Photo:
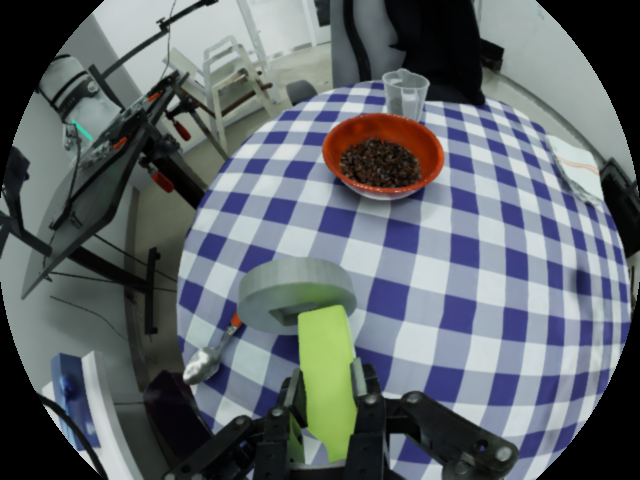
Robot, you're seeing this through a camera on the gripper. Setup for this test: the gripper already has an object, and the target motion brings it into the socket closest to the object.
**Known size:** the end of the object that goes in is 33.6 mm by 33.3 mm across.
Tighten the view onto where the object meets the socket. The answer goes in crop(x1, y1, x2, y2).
crop(170, 240, 410, 480)
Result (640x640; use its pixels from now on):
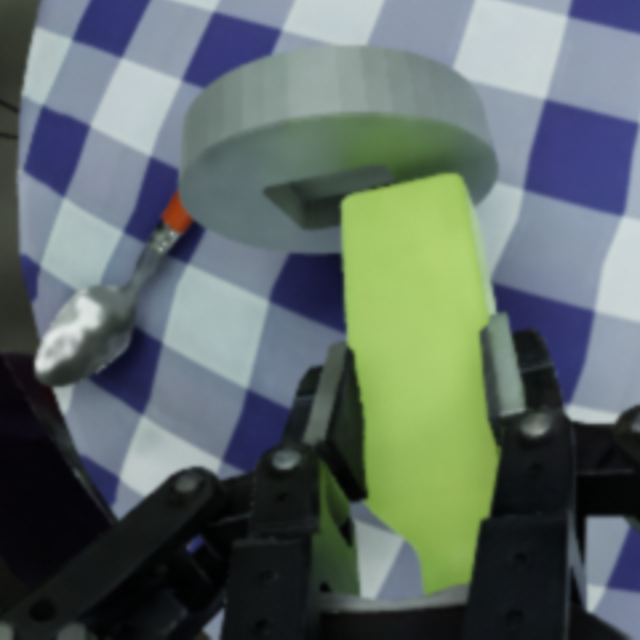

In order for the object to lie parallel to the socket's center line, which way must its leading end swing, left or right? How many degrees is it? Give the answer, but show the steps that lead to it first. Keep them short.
Leading end at (412, 207)
50 mm back along its center line: (434, 379)
If it were straight, that would be at (442, 380)
The difference has a component of 8.9 px left
At about 4.09 px/mm, that's 8.9 / 4.09 = 2.2 mm
Its back end leans asin(2.2 / 50) = 3° that way, so its leading end points right
Final answer: 3 degrees left

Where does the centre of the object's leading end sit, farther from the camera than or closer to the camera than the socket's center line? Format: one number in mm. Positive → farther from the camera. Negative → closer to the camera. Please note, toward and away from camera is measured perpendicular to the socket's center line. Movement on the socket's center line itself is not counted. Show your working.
Leading end at (412, 207), socket at (340, 201)
Gap along the axis ≈ 4.1 mm
Pushed straight in, it lands at (410, 194)
Its miss has a component of 2.1 px farther from the camera
Scale that way ≈ 1.44 px/mm
Offset = 2.1 / 1.44 = 1.5 mm
Final answer: 1.5

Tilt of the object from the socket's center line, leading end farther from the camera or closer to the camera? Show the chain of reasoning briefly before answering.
If it were straight, the object would be seen about 67° from end-on
It's seen about 62° from end-on
Its back end leans 67 - 62 = 5° closer to the camera, so its leading end points farther from the camera
Final answer: Farther

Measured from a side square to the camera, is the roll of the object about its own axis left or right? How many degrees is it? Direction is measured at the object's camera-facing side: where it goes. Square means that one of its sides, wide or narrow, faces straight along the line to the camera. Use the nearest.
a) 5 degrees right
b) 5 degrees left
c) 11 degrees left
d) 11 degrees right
c

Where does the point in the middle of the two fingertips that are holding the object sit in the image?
(427, 355)

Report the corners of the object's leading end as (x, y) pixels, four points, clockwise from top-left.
(338, 192), (458, 166), (478, 218), (374, 240)

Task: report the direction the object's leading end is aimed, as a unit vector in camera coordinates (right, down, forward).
[-0.09, -0.66, 0.75]
